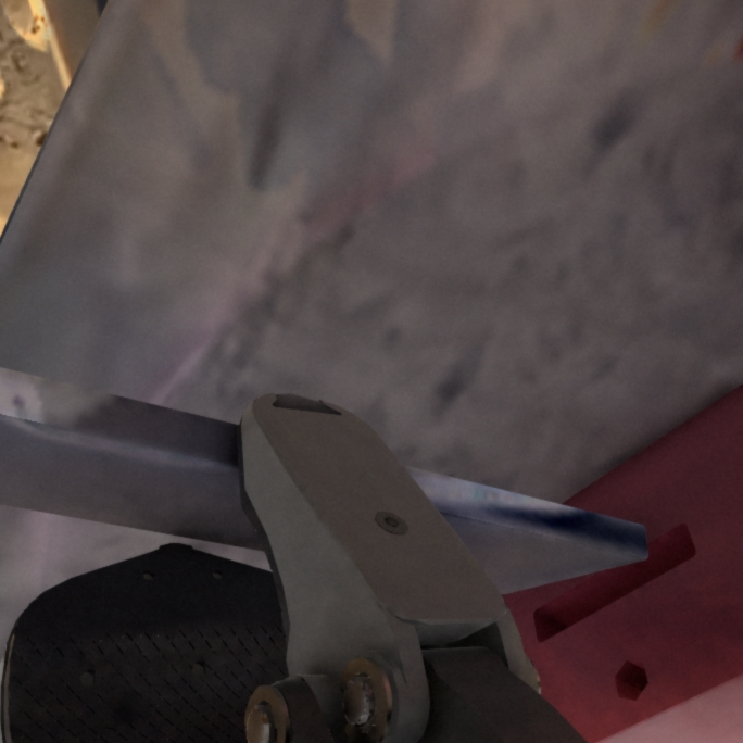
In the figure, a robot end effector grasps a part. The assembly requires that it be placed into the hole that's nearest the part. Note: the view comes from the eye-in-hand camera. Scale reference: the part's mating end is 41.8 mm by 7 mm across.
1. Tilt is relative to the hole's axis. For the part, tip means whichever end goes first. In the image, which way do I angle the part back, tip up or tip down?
Tip down
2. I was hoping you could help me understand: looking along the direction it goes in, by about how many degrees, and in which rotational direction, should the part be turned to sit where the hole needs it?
19° counterclockwise
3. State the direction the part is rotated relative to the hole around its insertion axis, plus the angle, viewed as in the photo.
clockwise, 19°
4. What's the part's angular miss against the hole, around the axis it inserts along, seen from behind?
19 degrees clockwise
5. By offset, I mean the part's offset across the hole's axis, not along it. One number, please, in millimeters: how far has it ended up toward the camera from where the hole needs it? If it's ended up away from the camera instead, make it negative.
+1.7 mm
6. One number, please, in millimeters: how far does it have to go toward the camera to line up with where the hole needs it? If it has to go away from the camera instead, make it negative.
-1.7 mm
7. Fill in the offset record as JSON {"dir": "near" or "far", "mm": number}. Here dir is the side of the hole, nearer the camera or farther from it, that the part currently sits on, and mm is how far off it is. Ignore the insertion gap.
{"dir": "near", "mm": 1.7}
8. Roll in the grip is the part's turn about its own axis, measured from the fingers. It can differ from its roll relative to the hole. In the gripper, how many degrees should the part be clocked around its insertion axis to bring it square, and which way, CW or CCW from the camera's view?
18° CCW
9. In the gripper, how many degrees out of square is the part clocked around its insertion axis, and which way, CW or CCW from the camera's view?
18° CW
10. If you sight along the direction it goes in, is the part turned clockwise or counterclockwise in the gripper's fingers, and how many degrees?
Clockwise, 18 degrees
